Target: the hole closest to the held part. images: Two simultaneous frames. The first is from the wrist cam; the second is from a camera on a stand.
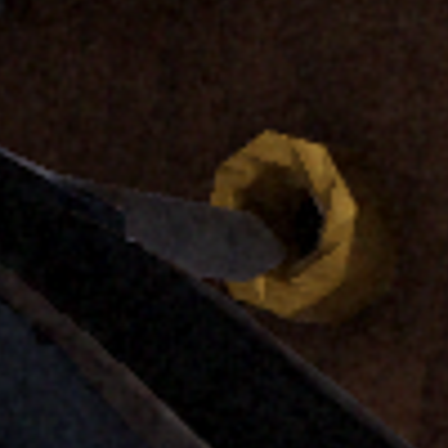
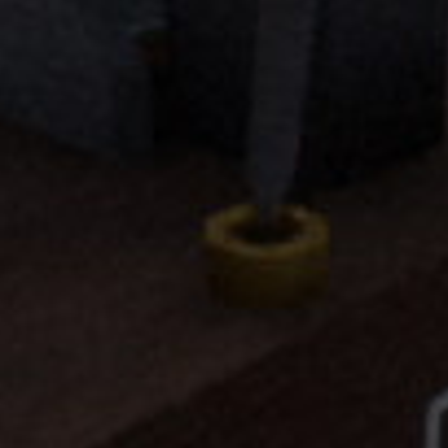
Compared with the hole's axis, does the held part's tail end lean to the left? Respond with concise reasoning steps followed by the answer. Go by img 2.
Leading end at (264, 219)
20 mm back along its center line: (280, 68)
If it were straight, that would be at (261, 64)
The difference has a component of 19.0 px to the right
At about 8.63 px/mm, that's 19.0 / 8.63 = 2.2 mm
Its tail end leans asin(2.2 / 20) = 6° that way, so its leading end points to the left
Answer: No
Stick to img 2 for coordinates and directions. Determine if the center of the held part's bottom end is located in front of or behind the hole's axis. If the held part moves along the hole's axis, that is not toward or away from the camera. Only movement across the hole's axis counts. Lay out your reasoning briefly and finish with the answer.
Img 2: leading end at (264, 219), hole at (265, 227)
Img 1: leading end at (276, 252), hole at (277, 222)
Let g be the gap along the axis, d the offset away from img 2's camera, and s the offset to the right in img 2
s ≈ -0.1 mm
In img 2 it looks 1.0 mm out along the axis: 0.91 g + 0.42 d = 1.0
In img 1 it looks 2.6 mm across the axis (down is positive): -0.79 d - 0.61 s = 2.6
Solving: g = 2.6 mm, d = -3.2 mm
Answer: In front
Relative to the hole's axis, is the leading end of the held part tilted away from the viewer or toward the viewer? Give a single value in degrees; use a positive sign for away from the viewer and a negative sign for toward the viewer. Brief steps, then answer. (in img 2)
Leading end at (264, 219)
20 mm back along its center line: (280, 68)
If it were straight, that would be at (261, 64)
The difference has a component of 3.5 px toward the viewer
At about 2.56 px/mm, that's 3.5 / 2.56 = 1.4 mm
Its tail end leans asin(1.4 / 20) = 4° that way, so its leading end points away from the viewer
Answer: 4
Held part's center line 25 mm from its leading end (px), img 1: (138, 228)
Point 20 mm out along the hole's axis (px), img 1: (146, 201)
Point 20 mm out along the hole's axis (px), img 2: (262, 77)
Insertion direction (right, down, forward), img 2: [-0.01, 0.86, 0.52]
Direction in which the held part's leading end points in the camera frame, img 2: [-0.13, 0.82, 0.56]
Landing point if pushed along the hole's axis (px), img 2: (264, 238)
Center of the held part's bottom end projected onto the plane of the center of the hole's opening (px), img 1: (292, 254)
